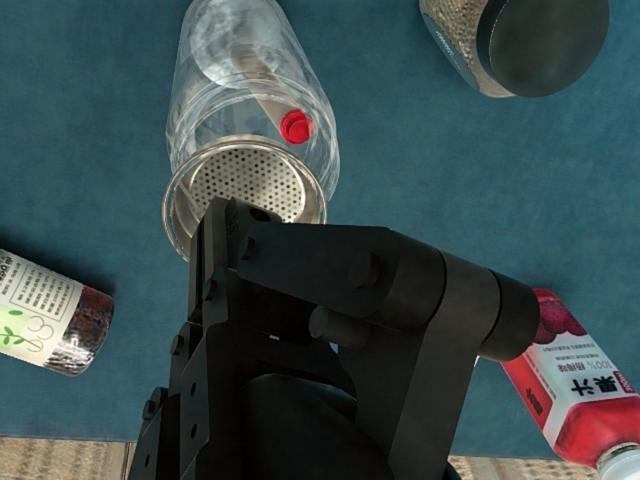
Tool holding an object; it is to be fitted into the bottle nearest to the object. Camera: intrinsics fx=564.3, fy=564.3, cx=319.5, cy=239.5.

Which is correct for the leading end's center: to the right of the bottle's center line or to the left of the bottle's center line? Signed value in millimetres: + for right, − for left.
-5.2
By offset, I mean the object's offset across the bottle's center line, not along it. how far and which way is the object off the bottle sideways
5.2 mm left
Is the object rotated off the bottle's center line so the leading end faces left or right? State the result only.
right
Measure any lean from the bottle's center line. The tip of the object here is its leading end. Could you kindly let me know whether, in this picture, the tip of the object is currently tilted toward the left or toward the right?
The tip is tilted toward the right.
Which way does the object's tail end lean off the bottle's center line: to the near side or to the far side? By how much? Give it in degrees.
near side, 2°
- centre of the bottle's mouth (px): (258, 172)
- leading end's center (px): (246, 197)
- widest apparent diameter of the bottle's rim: 152 px
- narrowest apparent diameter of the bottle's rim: 136 px
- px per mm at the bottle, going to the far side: 2.5
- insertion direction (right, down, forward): [-0.16, -0.55, 0.82]
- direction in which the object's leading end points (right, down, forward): [-0.10, -0.52, 0.85]
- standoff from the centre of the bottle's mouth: 15.8 mm
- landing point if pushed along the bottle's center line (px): (243, 176)
